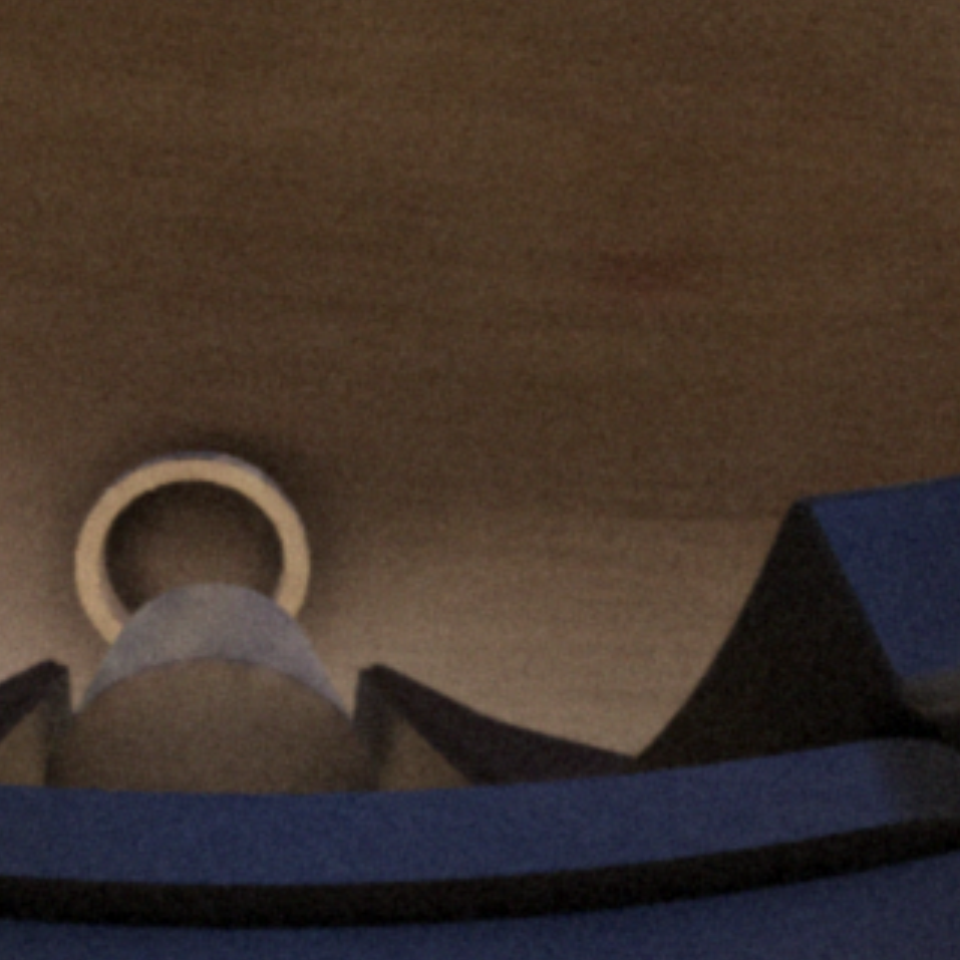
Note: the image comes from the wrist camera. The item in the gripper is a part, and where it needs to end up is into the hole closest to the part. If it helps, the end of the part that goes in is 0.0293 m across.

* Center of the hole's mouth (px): [191, 567]
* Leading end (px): [211, 680]
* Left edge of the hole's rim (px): [97, 566]
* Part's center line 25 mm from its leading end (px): [212, 707]
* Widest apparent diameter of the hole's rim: 188 px
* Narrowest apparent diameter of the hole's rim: 173 px
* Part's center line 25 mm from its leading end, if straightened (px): [208, 724]
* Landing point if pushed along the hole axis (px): [216, 608]
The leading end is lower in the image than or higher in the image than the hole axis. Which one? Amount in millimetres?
7.6 mm lower
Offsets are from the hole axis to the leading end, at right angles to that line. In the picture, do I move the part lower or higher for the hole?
Move it higher in the picture.
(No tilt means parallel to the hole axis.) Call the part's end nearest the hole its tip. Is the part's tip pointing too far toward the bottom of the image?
Yes
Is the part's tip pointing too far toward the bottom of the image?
Yes
